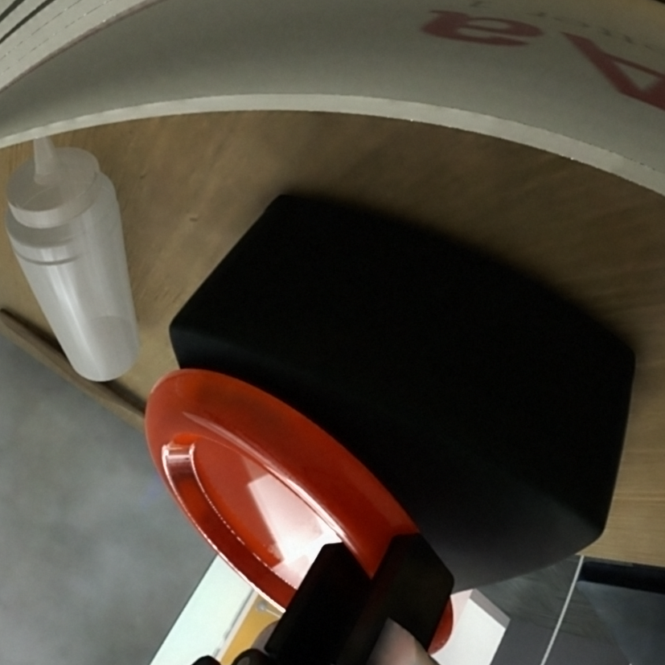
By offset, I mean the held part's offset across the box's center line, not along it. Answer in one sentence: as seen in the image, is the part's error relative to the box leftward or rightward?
Its error is leftward.

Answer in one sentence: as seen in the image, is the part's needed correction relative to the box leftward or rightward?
Its needed correction is rightward.

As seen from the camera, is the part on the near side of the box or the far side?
near

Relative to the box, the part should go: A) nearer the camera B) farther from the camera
B

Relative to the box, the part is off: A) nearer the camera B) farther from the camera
A

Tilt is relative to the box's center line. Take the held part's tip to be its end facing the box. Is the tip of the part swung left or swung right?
It's swung right.

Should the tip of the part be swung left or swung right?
It should be swung left.

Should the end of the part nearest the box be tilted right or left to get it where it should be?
left

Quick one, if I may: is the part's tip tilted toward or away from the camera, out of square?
Away

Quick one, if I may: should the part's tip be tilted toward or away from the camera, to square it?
Toward
